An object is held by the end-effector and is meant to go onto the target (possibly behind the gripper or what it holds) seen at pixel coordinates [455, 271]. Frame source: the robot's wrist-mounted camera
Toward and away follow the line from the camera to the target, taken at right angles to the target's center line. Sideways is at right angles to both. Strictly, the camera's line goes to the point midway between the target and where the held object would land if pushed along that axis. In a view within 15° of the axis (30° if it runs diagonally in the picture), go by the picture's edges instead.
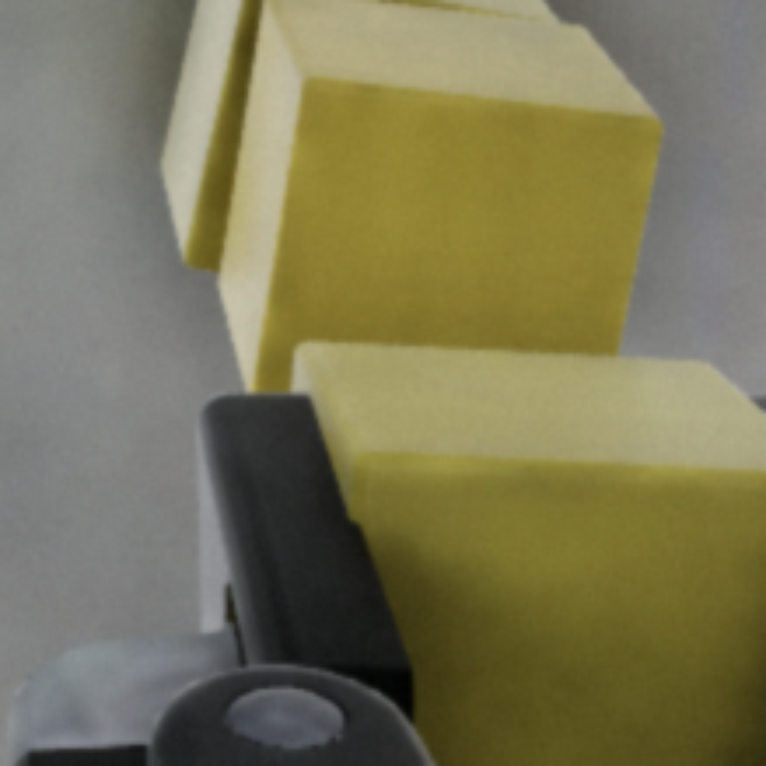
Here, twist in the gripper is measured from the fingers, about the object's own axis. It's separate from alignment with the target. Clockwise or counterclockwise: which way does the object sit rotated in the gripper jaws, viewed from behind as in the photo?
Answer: Clockwise

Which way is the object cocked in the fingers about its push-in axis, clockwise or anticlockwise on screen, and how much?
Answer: clockwise, 3.0°

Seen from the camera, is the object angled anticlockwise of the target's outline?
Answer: Yes

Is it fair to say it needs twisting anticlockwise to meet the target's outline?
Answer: No

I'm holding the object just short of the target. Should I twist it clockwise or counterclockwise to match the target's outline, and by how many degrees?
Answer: Clockwise, 4.3 degrees.

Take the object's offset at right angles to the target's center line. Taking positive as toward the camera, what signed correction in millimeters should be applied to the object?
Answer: +5.9 mm

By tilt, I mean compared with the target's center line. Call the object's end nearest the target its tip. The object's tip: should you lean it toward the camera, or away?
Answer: toward

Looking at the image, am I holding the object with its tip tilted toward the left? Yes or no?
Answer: Yes

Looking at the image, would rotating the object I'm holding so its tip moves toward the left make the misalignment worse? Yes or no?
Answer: Yes

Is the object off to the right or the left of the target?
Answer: It's off to the left.
